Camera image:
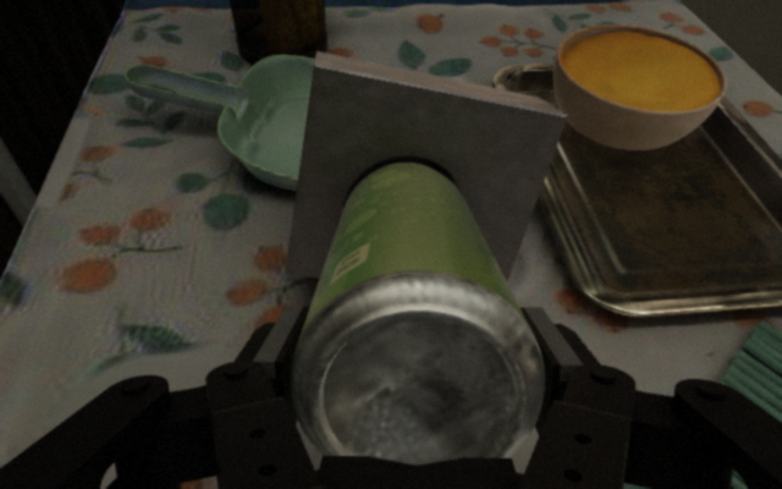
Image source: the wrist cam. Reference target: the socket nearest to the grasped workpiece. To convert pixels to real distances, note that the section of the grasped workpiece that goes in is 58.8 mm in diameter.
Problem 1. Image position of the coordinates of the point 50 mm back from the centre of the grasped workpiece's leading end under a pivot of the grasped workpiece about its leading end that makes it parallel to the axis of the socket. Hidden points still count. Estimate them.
x=420, y=275

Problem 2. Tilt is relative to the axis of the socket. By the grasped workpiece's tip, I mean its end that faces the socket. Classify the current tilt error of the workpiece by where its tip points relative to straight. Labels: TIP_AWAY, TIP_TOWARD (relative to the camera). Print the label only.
TIP_AWAY

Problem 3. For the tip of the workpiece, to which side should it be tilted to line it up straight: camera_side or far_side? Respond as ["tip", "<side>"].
["tip", "camera_side"]

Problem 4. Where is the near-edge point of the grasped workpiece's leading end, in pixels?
x=389, y=164

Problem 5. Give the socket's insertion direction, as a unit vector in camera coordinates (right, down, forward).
[-0.10, -0.47, 0.88]

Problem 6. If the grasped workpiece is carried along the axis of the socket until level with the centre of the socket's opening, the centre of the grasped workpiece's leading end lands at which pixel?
x=403, y=215

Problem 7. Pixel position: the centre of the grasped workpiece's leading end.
x=405, y=220

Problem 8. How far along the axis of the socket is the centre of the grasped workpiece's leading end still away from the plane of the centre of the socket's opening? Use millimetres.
5.7 mm

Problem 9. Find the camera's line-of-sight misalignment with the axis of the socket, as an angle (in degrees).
25.8°

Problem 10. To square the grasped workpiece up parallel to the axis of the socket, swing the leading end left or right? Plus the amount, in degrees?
Left, 3.9°

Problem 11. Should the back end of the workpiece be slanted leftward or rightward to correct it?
It should be slanted rightward.

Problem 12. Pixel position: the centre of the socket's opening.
x=404, y=215

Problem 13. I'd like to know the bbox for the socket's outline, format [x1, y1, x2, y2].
[342, 156, 465, 268]
